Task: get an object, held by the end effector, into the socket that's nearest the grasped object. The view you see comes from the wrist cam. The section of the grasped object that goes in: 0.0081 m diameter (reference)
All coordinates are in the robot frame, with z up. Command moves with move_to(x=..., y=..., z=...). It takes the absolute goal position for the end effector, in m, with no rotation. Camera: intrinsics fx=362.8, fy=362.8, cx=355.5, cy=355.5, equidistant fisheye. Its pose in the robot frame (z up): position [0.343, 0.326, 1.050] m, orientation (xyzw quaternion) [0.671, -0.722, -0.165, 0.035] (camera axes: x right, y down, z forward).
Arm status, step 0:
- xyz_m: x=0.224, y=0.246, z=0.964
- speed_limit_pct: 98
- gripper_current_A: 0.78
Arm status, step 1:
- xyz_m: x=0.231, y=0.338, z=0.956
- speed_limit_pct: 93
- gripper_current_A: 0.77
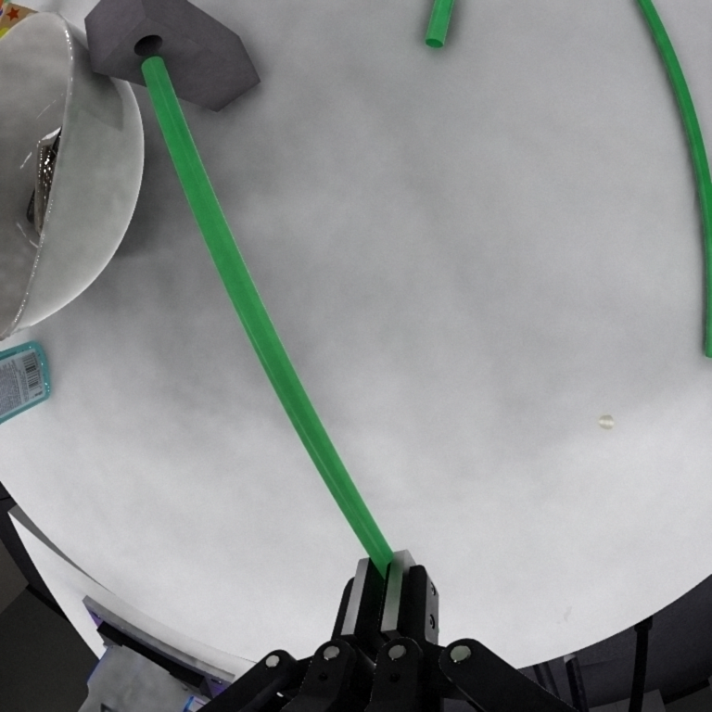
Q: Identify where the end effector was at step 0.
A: x=0.224, y=0.246, z=0.964

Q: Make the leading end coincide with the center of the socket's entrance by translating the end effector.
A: move_to(x=0.234, y=0.334, z=0.963)
